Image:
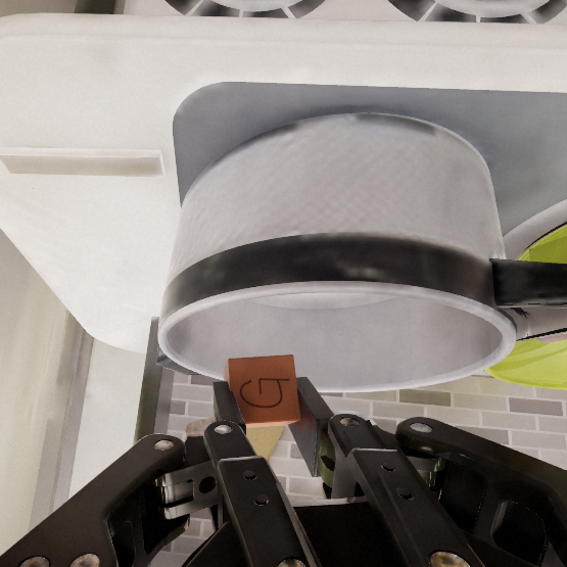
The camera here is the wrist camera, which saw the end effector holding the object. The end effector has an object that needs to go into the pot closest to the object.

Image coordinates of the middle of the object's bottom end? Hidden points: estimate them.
(255, 363)

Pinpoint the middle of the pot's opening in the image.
(315, 358)

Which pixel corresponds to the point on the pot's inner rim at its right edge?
(487, 365)

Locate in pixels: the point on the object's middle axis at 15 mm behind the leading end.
(259, 400)

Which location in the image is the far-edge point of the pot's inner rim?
(306, 391)

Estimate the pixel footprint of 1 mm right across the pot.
2.7

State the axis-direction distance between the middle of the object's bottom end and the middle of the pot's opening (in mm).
3

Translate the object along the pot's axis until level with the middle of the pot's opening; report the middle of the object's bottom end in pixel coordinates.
(256, 355)

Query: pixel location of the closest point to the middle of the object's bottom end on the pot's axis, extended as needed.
(315, 367)

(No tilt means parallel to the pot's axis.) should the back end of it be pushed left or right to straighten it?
left

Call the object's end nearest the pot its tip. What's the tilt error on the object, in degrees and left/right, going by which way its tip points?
9° left

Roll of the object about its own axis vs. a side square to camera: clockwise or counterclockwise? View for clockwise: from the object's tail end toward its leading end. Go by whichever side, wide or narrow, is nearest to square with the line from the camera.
clockwise

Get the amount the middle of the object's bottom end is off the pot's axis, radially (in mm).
23
